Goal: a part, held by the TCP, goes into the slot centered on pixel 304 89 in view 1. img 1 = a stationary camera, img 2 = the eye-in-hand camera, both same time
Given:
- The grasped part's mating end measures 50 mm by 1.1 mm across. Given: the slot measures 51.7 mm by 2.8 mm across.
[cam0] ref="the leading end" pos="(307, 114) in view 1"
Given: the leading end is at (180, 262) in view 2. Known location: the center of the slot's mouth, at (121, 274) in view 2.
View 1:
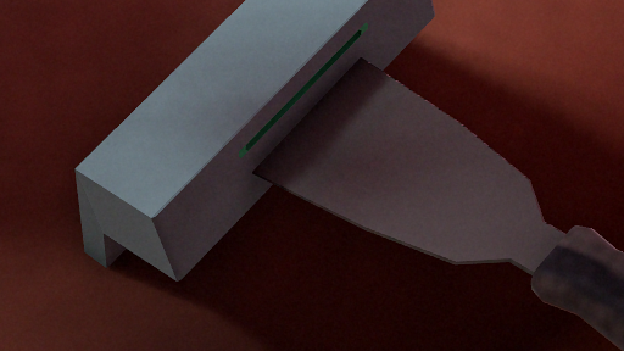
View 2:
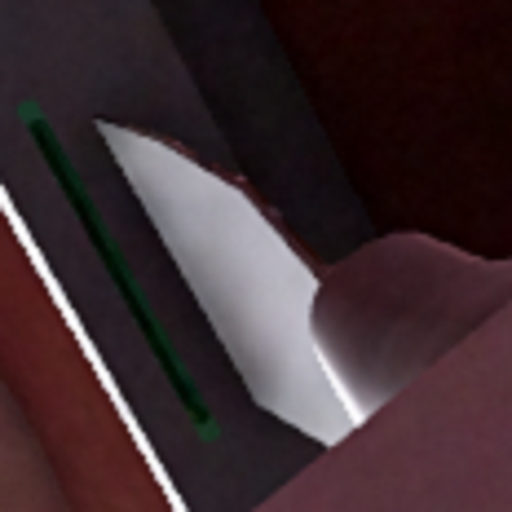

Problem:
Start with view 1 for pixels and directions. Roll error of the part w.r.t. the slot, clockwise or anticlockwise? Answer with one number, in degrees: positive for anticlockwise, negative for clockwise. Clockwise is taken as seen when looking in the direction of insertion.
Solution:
1
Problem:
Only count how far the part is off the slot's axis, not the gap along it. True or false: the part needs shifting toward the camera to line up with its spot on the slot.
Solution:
True
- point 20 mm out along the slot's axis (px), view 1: (356, 119)
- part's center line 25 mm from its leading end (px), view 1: (372, 152)
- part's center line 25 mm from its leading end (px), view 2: (220, 281)
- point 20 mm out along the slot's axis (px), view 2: (147, 292)
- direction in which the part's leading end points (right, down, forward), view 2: [-0.28, -0.02, 0.96]
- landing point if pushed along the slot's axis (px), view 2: (178, 261)
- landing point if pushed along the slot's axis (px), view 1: (303, 112)
